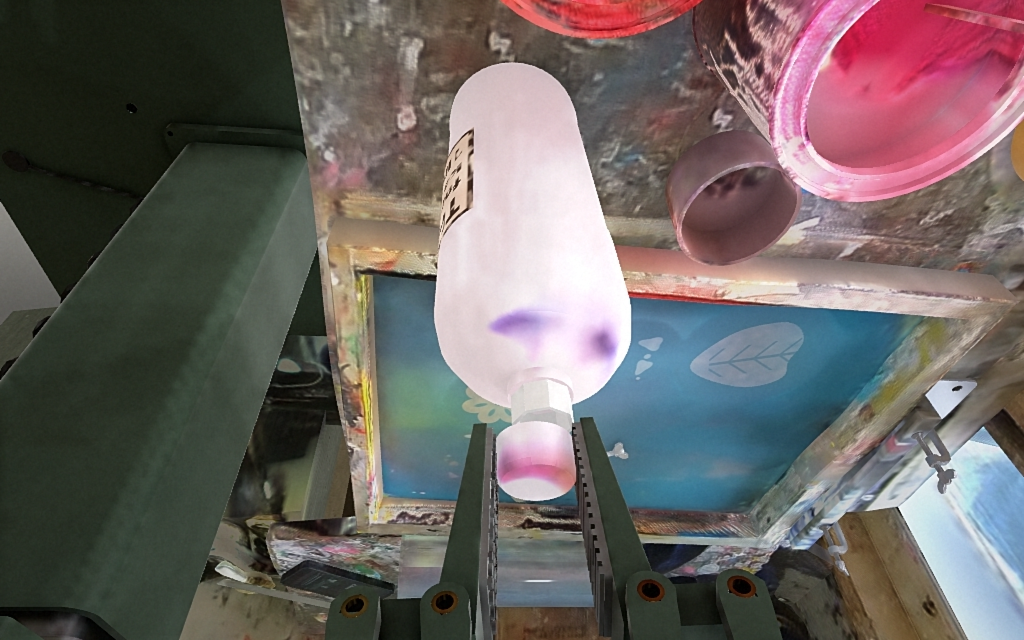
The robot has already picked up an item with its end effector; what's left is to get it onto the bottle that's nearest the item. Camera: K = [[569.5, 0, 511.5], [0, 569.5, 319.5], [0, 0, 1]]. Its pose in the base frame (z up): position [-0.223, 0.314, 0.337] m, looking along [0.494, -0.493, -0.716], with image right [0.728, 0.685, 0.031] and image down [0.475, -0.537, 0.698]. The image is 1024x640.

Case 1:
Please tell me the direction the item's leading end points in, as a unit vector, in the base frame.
[0.00, 0.00, -1.00]

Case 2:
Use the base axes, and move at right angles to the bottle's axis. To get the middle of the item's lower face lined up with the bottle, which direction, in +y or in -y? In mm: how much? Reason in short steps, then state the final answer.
Move right ≈ 3.7 mm, along [0.67, 0.74, 0.00]
Move away from the camera ≈ -4.8 mm, along [0.74, -0.67, 0.00]
y: 3.7 × 0.74 + -4.8 × -0.67 = 6.0 mm
=> +y, 6.0 mm

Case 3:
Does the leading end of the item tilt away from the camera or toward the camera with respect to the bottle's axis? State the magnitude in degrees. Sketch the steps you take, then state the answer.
If it were straight, the item would be seen about 57° from end-on
It's seen about 56° from end-on
Its rear end leans 57 - 56 = 1° toward the camera, so its leading end points away from the camera
=> away, 1°

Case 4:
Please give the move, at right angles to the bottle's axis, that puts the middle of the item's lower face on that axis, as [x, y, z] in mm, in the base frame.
[-1.0, 6.0, 0.0]

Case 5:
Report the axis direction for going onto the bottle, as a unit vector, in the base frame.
[0.00, 0.00, -1.00]

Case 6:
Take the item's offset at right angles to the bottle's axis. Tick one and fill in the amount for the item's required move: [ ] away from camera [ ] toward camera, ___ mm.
Toward camera, 4.8 mm

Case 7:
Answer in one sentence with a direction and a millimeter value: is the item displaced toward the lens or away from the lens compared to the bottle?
It is displaced 4.8 mm away from the lens.
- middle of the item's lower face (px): (534, 443)
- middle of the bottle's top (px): (543, 425)
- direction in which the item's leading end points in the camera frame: [-0.03, -0.69, 0.72]
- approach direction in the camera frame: [-0.03, -0.70, 0.72]
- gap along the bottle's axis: 3.8 mm
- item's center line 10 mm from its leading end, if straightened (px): (535, 468)
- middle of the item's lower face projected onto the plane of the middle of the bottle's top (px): (533, 434)
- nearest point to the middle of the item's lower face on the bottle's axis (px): (544, 434)
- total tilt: 0°
